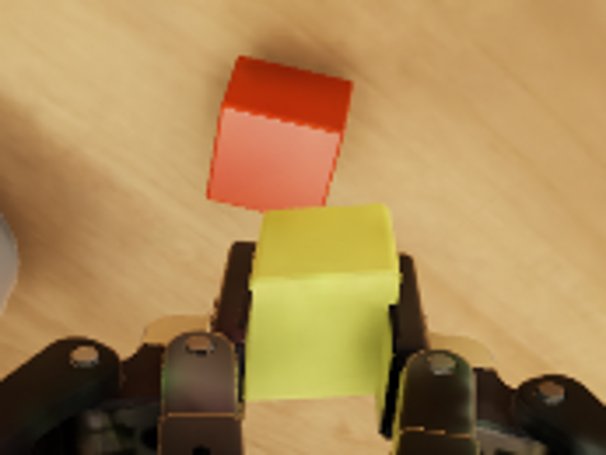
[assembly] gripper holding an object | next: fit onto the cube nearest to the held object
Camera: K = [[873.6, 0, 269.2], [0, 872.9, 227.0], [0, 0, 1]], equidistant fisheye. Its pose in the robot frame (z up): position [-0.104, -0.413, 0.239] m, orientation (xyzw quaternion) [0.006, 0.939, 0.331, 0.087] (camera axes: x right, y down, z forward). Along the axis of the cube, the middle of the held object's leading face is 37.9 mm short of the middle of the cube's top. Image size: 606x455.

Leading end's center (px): (319,262)
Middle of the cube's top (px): (271,168)
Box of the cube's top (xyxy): [204, 103, 345, 228]
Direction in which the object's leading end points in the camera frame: [0.06, -0.40, 0.91]
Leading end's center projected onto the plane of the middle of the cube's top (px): (335,167)
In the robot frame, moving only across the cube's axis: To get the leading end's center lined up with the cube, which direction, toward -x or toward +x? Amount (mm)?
+x, 17.2 mm
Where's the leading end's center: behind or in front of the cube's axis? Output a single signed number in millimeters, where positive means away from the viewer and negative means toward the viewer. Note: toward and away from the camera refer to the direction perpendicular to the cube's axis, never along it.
-4.8
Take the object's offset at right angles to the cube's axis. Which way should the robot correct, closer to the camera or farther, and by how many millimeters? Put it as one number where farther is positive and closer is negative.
+4.8 mm
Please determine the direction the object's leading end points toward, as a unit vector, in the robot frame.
[0.11, 0.26, -0.96]
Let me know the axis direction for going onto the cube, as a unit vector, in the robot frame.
[0.00, 0.00, -1.00]
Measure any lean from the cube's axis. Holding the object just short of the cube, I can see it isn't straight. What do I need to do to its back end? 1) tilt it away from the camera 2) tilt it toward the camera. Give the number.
1
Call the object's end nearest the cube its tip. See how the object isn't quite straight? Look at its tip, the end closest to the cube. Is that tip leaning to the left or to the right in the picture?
Left
